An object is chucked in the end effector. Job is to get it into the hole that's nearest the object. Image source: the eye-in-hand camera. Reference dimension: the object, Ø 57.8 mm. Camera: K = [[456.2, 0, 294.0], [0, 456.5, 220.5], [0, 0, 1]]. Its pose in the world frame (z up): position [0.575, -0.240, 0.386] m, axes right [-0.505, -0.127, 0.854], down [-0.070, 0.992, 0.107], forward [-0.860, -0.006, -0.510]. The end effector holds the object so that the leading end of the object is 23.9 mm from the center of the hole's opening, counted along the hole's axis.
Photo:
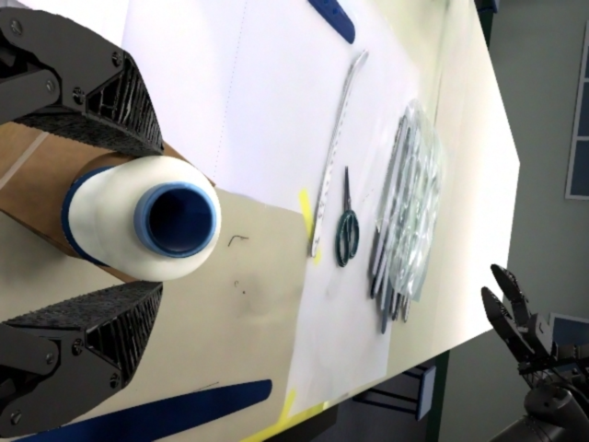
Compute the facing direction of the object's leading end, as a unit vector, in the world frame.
[-0.45, 0.05, -0.89]
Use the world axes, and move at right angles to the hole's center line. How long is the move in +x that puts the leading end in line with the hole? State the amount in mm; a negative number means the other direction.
-6.0
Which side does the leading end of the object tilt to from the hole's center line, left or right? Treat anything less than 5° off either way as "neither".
neither
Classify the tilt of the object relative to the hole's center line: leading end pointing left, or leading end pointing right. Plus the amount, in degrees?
left, 3°
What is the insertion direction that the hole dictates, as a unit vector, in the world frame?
[-0.44, -0.18, -0.88]
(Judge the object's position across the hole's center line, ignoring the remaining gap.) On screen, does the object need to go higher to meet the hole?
Yes
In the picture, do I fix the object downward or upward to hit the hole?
Fix it upward in the picture.
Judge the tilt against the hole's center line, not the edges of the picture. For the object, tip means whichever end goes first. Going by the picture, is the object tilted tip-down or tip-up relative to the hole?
tip-down
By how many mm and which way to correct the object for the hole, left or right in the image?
8.2 mm right
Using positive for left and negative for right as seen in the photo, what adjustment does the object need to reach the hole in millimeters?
-8.2 mm
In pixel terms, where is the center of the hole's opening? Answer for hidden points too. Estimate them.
(123, 201)
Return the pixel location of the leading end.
(116, 216)
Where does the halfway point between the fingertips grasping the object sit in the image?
(157, 218)
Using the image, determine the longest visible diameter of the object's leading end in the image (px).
106 px
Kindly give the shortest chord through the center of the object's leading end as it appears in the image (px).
100 px
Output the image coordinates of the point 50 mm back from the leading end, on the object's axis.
(138, 217)
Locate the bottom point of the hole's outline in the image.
(128, 247)
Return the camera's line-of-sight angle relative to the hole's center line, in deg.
16°
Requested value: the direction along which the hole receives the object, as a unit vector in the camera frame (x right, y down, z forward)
[-0.51, -0.25, 0.83]
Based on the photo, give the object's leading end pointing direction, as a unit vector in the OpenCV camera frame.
[-0.54, -0.01, 0.84]
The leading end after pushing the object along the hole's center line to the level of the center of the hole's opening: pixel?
(109, 207)
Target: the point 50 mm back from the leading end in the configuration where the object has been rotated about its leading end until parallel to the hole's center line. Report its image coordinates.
(135, 241)
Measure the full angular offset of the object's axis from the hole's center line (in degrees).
14°
